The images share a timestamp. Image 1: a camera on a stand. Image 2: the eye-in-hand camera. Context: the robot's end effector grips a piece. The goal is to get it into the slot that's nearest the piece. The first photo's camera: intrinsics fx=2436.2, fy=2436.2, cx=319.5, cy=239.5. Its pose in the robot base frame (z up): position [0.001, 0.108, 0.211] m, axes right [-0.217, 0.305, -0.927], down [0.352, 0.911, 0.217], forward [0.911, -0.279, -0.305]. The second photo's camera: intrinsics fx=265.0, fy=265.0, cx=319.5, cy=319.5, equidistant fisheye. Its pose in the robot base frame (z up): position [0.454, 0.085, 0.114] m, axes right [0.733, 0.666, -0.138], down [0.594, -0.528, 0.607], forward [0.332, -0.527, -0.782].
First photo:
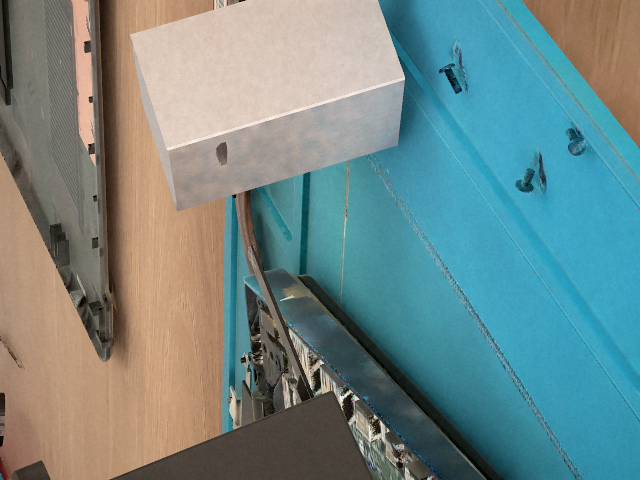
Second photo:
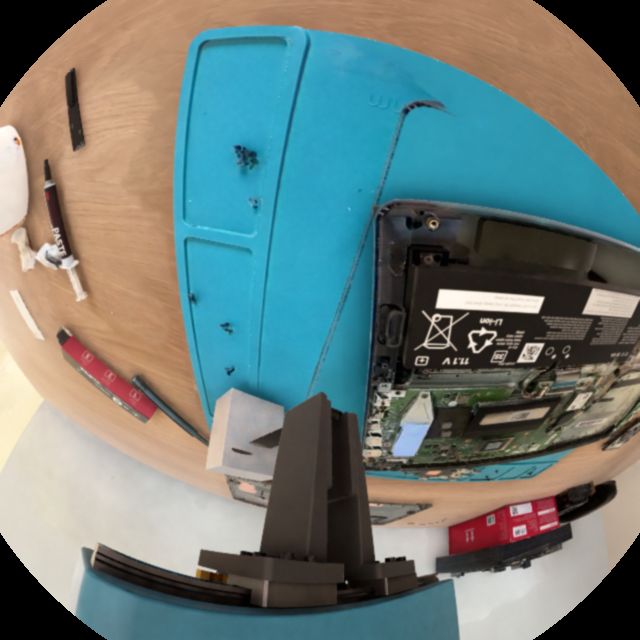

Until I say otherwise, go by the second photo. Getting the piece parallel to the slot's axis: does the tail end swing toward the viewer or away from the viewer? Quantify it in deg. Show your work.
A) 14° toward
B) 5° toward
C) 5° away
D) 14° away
If it were straight, the piece would be seen about 33° from end-on
It's seen about 38° from end-on
Its tail end leans 38 - 33 = 5° away from the viewer, so its leading end points toward the viewer
=> B
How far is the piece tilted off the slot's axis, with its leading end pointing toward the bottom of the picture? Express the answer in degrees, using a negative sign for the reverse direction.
1
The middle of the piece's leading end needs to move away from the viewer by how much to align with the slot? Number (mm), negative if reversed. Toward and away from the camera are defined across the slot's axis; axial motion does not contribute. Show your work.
The second photo: leading end at (258, 446), slot at (242, 452)
The first photo: leading end at (250, 250), slot at (221, 154)
Let g be the gap along the axis, d the offset away from the second photo's camera, and s the offset downward in the second photo
s ≈ -0.1 mm
In the second photo it looks 10.5 mm out along the axis: 0.49 g + 0.87 d = 10.5
In the first photo it looks 23.2 mm out along the axis: 0.95 g + 0.29 d + 0.14 s = 23.2
Solving: g = 25.1 mm, d = -2.0 mm
=> 2.0
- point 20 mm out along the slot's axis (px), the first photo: (247, 231)
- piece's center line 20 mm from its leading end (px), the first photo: (281, 330)
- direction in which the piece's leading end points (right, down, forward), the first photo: [-0.36, -0.91, 0.20]
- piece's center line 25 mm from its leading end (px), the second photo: (286, 435)
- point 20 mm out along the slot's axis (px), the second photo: (257, 447)
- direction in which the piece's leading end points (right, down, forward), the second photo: [-0.72, 0.54, 0.44]
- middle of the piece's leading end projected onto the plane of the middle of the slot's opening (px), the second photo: (239, 452)
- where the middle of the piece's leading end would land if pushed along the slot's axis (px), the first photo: (218, 153)
